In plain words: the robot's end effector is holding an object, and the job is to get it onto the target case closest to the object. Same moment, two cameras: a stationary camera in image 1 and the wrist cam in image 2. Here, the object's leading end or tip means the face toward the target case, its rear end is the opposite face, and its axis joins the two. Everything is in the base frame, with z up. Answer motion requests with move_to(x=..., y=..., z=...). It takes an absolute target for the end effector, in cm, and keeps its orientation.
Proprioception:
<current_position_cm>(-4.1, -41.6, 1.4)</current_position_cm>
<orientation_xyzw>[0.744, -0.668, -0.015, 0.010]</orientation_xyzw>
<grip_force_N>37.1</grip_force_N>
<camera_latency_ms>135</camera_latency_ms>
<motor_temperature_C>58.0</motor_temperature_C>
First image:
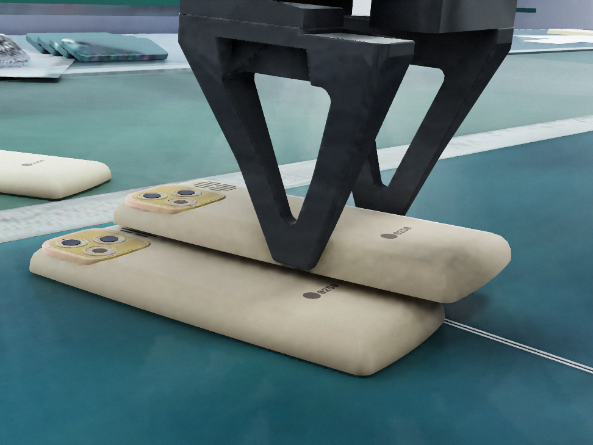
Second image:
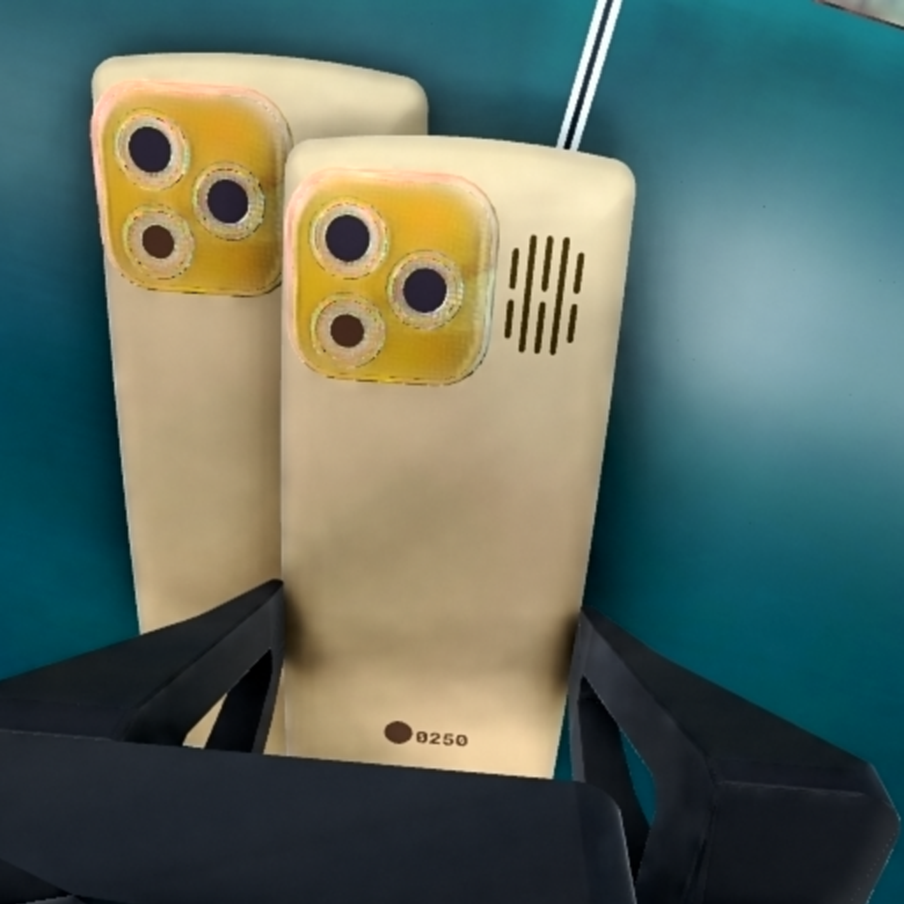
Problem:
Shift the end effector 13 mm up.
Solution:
move_to(x=-4.1, y=-41.6, z=2.7)
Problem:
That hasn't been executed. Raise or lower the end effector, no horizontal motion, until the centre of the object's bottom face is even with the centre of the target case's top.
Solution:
move_to(x=-4.1, y=-41.6, z=1.1)
